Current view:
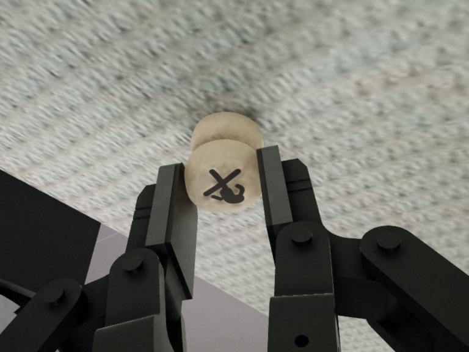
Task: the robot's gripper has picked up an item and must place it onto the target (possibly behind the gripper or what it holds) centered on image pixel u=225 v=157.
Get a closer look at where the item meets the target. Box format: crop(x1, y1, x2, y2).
crop(160, 80, 320, 240)
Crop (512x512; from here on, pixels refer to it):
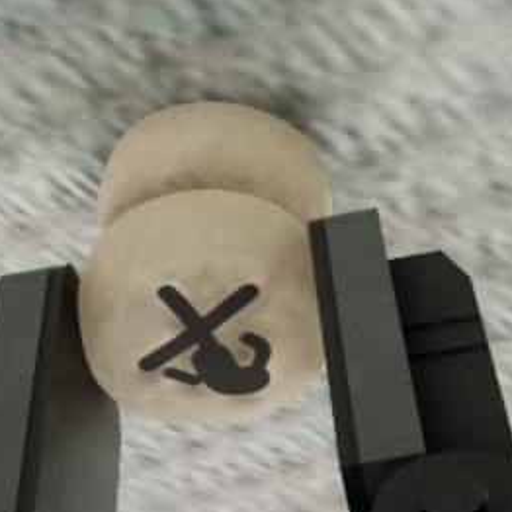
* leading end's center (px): (203,272)
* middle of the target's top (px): (211,248)
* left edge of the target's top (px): (98,236)
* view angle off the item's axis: 44.2°
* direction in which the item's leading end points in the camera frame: [-0.06, -0.71, 0.70]
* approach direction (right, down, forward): [0.07, -0.80, 0.60]
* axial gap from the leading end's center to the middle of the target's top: 8.0 mm
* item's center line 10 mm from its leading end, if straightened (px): (194,354)
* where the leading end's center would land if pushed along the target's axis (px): (210,212)

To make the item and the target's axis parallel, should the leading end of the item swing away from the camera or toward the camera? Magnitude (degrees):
toward, 8.1°

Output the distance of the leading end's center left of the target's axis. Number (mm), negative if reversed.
0.5

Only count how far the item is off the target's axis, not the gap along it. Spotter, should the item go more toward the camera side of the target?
No

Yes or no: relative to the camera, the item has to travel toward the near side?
No

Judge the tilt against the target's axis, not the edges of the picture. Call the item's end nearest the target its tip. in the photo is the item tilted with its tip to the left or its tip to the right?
left

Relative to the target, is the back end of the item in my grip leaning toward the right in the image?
Yes

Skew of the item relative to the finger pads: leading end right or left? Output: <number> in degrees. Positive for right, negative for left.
0.0
